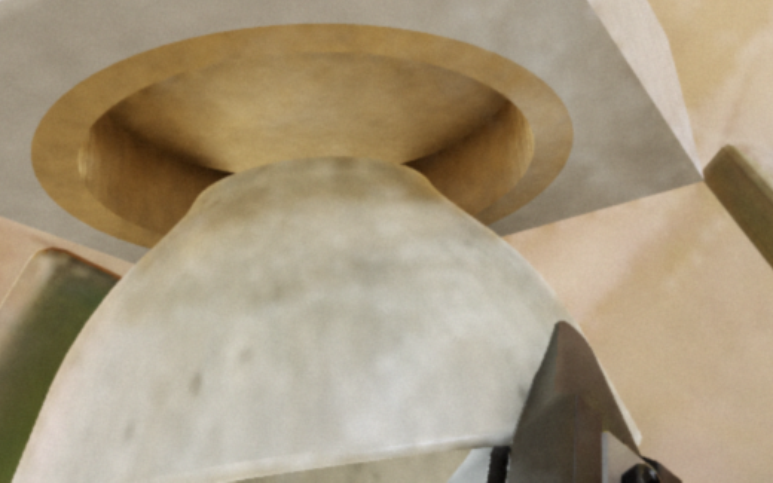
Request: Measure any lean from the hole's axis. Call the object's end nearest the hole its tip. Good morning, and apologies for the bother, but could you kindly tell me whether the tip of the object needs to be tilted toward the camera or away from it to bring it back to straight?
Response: Away

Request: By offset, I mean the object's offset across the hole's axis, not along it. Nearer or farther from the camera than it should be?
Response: farther

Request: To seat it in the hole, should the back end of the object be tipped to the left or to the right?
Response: left

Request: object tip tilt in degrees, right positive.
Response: -2
